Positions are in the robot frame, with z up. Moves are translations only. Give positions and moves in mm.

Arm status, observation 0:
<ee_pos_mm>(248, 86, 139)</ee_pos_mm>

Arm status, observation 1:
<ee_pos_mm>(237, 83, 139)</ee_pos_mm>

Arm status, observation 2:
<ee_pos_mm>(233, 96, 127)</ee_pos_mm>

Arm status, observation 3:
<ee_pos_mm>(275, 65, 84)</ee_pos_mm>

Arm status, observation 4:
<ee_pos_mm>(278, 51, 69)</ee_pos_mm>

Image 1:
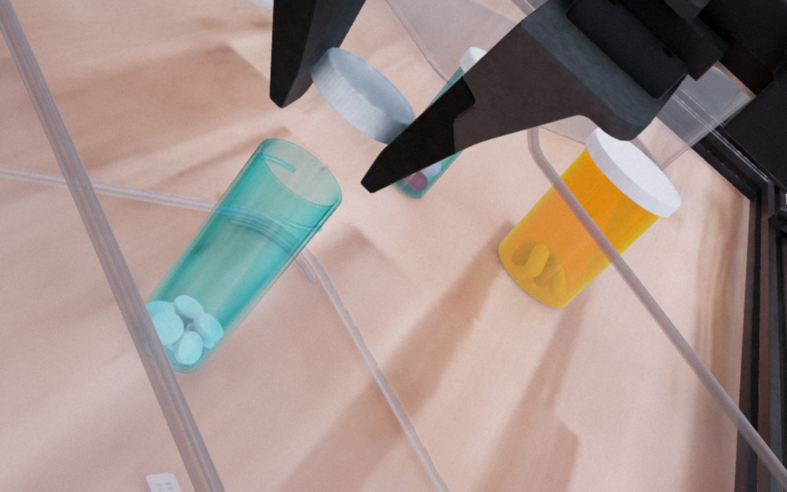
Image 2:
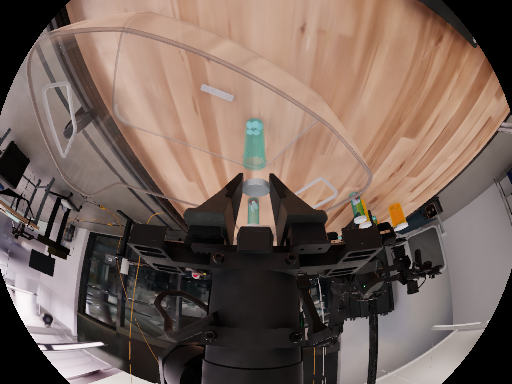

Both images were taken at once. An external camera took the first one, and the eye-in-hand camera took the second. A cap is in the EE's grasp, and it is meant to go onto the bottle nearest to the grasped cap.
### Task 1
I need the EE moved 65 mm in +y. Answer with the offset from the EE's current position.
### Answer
(0, 65, 0)
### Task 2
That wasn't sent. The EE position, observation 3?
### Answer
(275, 65, 84)
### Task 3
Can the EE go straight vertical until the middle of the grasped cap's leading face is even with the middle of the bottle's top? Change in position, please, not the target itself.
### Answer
(0, 0, -16)
